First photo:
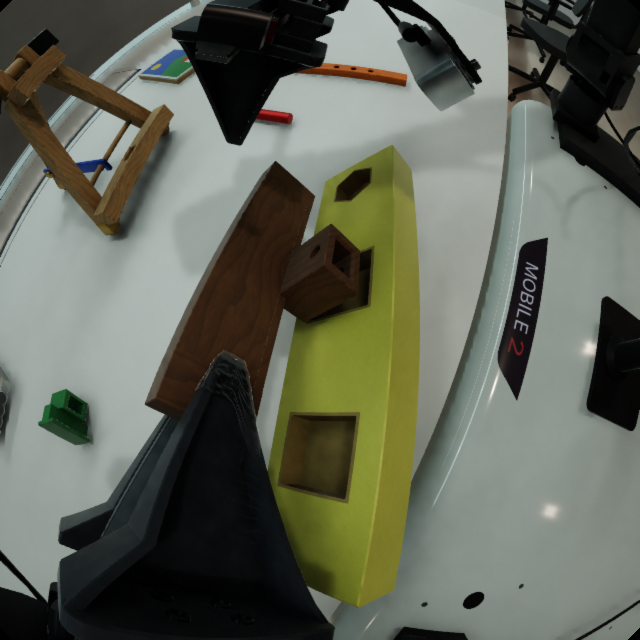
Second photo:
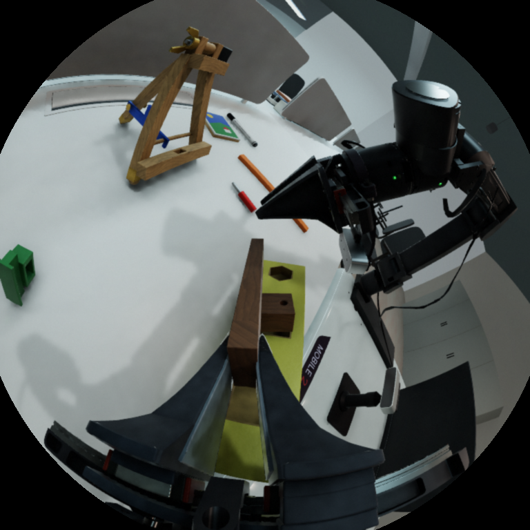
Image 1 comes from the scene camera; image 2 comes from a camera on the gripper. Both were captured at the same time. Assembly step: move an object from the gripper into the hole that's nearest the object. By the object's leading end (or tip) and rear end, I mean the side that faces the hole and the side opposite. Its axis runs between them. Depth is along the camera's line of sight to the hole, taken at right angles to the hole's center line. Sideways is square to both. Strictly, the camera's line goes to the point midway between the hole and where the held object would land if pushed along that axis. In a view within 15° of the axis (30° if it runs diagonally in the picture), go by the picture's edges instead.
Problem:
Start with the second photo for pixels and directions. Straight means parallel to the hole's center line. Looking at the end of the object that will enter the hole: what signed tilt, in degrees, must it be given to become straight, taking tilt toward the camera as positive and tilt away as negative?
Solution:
-8°
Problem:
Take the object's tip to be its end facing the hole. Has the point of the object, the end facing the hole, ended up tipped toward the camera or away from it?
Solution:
Toward the camera
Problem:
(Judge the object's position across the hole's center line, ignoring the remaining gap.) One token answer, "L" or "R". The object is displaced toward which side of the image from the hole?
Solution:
R
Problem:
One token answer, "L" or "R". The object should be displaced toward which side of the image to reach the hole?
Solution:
L
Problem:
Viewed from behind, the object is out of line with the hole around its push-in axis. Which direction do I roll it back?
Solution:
Clockwise
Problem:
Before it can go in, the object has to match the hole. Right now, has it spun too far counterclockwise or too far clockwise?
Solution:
counterclockwise
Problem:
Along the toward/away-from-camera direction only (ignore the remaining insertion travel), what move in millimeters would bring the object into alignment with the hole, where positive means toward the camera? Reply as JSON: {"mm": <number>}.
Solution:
{"mm": -4.6}
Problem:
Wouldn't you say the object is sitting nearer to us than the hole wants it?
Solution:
Yes
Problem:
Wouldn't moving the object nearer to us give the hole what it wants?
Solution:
No
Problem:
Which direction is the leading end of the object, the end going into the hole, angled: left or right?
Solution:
right
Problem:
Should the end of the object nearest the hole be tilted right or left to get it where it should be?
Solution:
left
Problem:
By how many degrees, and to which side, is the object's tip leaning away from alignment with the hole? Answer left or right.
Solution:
4 degrees, right
